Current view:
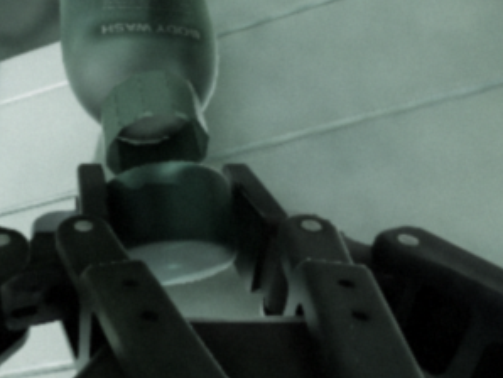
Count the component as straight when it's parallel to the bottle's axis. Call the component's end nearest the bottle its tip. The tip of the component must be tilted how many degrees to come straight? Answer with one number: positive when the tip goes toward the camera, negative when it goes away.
-12°

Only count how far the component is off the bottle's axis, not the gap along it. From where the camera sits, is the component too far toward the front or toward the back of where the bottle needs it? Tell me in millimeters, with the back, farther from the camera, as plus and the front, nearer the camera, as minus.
-1.8 mm

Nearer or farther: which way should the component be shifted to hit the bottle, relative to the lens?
Farther

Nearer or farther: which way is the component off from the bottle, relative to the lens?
Nearer

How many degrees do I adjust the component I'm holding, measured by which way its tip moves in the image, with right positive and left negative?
-4°

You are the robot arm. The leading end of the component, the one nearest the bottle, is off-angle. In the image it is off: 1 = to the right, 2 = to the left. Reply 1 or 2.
1

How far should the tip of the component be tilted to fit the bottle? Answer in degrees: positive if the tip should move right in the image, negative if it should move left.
-4°
